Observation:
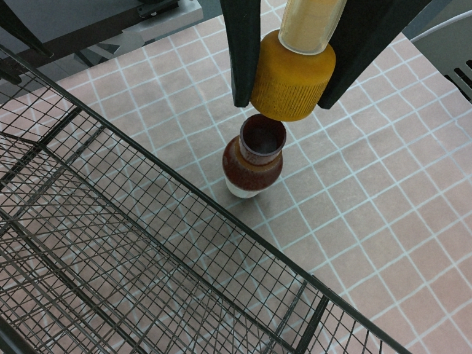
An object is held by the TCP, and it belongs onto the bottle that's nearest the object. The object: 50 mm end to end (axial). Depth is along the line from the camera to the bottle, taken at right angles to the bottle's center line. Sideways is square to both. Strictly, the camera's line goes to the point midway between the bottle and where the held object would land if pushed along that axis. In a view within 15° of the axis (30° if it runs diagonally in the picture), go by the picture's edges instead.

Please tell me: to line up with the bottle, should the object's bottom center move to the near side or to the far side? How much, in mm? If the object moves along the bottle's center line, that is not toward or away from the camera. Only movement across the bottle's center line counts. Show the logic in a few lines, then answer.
Bottom at [280, 96], bottle at [263, 134]
Gap along the axis ≈ 8.9 mm
Pushed straight on, it lands at [276, 108]
Its miss has a component of 28.3 px to the far side
Scale that way ≈ 1.72 px/mm
Offset = 28.3 / 1.72 = 16.5 mm
Answer: Near side, 16.5 mm

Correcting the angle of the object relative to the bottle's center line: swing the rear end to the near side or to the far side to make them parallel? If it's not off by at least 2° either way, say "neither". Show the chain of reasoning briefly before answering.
If it were straight, the object would be seen about 41° from end-on
It's seen about 55° from end-on
Its rear end leans 55 - 41 = 14° to the far side, so its bottom points to the near side
Answer: Near side

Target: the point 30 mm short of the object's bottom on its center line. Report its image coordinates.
[314, 9]

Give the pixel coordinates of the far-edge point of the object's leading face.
[288, 77]

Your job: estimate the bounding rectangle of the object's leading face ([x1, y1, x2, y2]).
[247, 75, 313, 122]

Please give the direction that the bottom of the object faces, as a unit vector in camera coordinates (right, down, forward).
[-0.08, 0.42, 0.90]

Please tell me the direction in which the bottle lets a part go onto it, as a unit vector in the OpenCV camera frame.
[-0.01, 0.20, 0.98]

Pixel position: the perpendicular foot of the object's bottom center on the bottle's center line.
[267, 124]

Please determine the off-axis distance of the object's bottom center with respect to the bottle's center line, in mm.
16.5 mm
